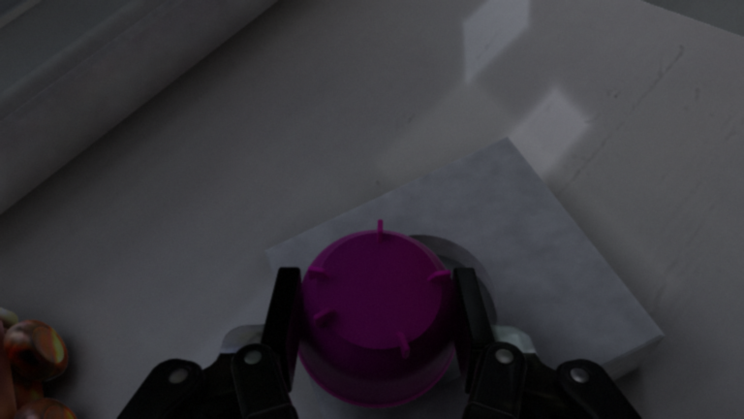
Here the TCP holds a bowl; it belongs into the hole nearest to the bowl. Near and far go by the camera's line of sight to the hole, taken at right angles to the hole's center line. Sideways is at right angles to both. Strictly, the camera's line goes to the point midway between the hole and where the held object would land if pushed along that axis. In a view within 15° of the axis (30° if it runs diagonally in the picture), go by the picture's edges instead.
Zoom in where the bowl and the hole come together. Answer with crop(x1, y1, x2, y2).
crop(110, 39, 490, 419)
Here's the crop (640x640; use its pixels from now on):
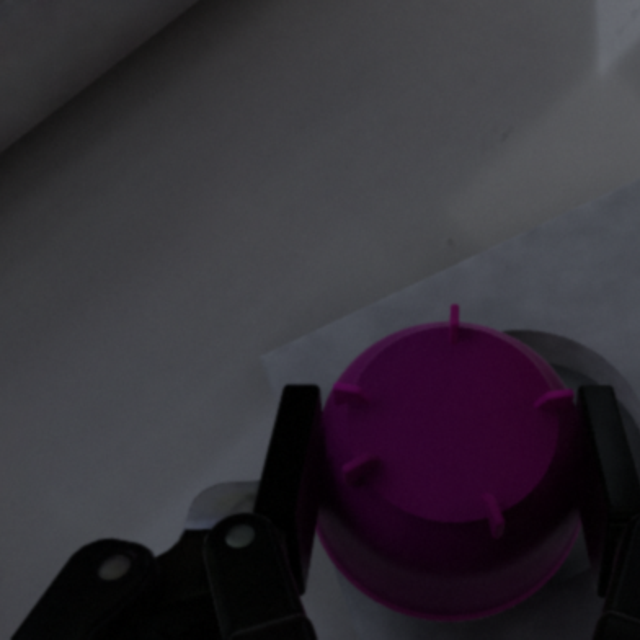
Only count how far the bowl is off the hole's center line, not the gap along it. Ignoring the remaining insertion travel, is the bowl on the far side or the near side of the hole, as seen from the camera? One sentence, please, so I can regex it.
It is on the near side.
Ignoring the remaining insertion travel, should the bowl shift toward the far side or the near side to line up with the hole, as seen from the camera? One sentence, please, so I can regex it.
It should shift toward the far side.
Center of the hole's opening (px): [512, 449]
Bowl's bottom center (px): [447, 478]
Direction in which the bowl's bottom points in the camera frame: [-0.03, 0.54, 0.84]
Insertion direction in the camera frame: [0.19, 0.52, 0.83]
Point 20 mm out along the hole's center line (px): [500, 415]
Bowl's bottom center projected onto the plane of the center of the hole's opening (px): [458, 498]
